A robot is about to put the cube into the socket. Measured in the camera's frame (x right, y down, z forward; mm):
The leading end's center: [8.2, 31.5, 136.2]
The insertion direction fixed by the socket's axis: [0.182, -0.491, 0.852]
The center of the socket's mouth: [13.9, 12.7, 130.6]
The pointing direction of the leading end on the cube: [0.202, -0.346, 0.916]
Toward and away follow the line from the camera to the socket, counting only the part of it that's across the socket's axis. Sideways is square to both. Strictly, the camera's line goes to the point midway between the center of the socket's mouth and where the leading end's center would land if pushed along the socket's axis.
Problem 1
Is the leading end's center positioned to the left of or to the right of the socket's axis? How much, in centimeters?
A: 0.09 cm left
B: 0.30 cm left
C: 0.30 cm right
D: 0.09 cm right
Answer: B
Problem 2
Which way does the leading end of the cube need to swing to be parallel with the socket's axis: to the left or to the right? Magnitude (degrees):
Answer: left, 2°
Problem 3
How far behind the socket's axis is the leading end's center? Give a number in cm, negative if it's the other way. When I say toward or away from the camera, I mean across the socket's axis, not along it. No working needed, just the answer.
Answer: 1.95
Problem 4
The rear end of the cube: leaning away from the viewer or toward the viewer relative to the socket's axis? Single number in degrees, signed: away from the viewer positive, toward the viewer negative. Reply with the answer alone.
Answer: -9
